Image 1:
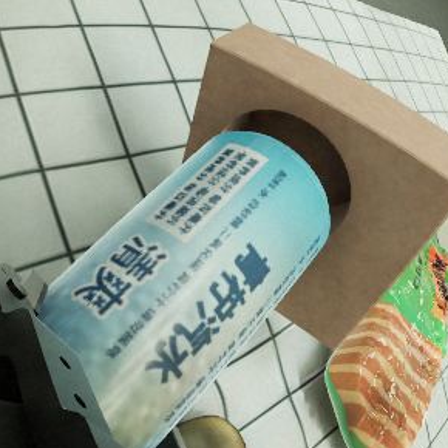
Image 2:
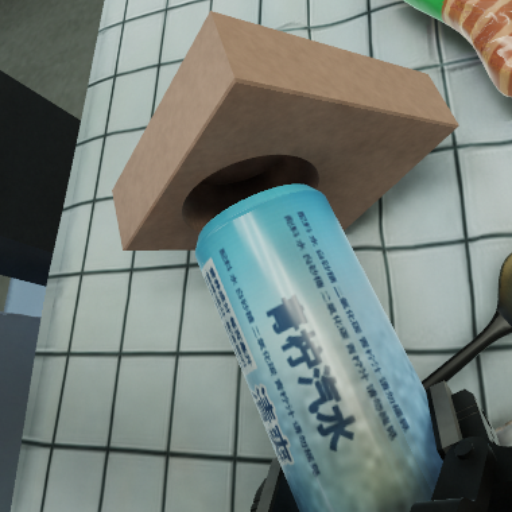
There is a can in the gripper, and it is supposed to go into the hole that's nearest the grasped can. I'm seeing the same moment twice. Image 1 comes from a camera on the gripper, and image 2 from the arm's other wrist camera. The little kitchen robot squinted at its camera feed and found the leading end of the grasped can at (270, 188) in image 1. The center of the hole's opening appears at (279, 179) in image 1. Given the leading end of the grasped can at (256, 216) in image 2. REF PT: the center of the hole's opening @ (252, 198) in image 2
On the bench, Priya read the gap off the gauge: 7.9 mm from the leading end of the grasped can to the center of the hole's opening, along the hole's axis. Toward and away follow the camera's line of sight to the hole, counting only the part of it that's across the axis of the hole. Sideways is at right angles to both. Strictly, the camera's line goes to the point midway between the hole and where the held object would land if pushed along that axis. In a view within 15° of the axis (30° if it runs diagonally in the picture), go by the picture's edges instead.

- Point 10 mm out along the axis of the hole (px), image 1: (267, 193)
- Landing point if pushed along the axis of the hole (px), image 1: (280, 178)
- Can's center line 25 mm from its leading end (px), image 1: (229, 233)
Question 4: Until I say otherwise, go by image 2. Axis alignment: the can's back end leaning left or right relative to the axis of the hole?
Right
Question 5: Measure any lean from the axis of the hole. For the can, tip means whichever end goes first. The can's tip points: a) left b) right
a
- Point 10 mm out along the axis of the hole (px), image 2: (259, 220)
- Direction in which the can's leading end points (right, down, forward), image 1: [0.66, -0.67, 0.33]
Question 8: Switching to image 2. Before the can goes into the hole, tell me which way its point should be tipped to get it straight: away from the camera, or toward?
Away
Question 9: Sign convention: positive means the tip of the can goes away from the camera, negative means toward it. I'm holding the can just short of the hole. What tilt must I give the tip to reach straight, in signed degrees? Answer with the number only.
10
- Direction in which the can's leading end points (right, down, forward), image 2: [-0.42, -0.85, 0.32]
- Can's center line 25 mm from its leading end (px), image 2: (283, 275)
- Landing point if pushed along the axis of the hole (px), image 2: (250, 198)
